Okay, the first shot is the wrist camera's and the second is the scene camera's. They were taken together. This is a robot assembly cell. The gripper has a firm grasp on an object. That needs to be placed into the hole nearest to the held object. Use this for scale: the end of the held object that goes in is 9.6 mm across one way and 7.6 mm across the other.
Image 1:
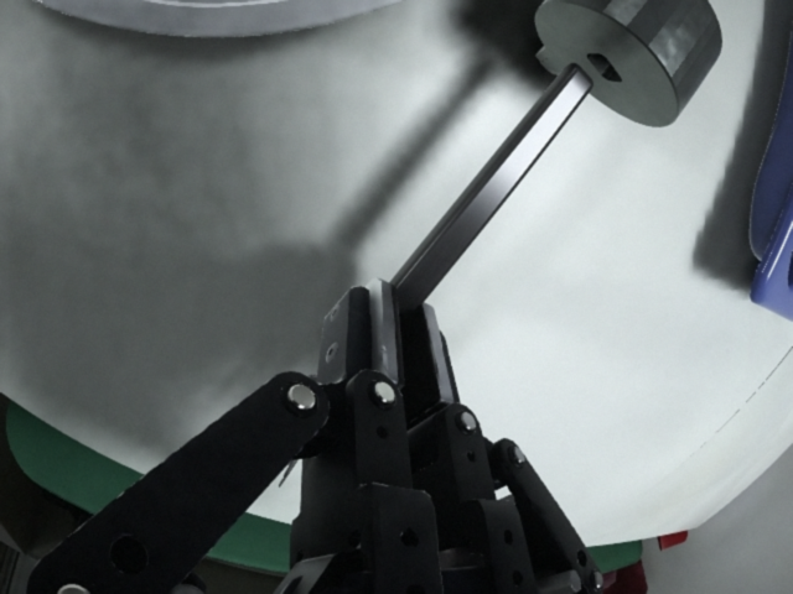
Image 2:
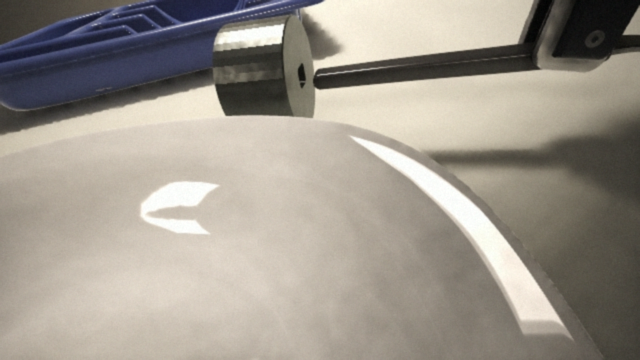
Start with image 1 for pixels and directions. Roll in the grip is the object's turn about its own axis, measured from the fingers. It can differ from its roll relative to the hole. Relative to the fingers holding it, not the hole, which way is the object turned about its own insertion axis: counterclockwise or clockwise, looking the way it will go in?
Counterclockwise

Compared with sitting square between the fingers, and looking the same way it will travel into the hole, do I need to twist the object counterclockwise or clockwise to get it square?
clockwise

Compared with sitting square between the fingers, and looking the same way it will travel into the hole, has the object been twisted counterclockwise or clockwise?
counterclockwise

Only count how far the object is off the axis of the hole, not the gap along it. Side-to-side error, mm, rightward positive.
-4 mm

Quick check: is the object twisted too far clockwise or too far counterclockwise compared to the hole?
counterclockwise
